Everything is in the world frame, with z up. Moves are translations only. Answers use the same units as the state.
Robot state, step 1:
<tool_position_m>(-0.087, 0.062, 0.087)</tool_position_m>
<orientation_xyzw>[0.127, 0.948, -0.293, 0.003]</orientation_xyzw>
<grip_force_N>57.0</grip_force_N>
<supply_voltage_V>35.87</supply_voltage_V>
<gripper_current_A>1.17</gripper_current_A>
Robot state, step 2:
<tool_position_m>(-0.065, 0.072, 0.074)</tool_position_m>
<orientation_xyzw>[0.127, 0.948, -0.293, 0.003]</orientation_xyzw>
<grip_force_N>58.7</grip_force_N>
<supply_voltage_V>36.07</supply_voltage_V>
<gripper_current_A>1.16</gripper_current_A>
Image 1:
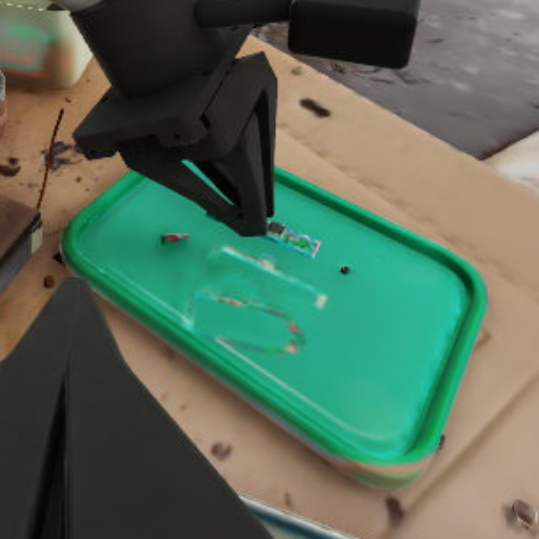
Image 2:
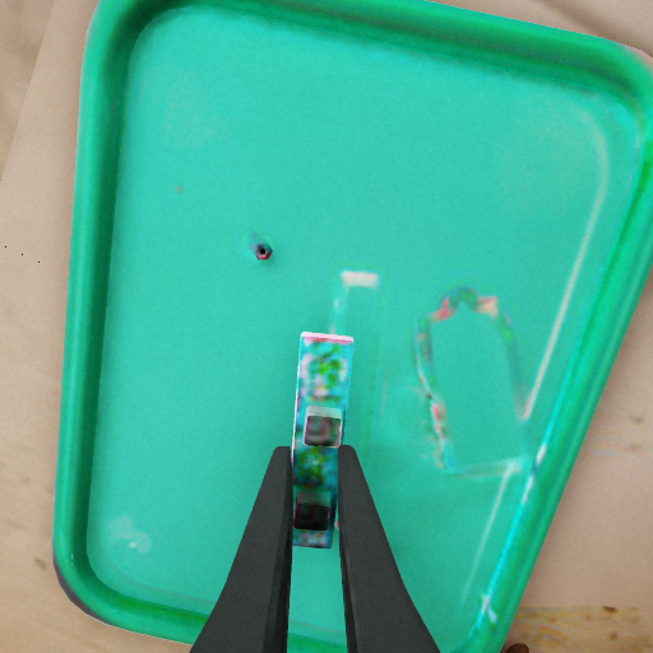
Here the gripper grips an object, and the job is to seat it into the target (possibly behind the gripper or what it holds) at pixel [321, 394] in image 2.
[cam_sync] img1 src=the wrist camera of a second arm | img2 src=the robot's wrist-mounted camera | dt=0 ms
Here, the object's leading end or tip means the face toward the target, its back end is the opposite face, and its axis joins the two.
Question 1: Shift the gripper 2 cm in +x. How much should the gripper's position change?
(0.020, 0.000, 0.000)
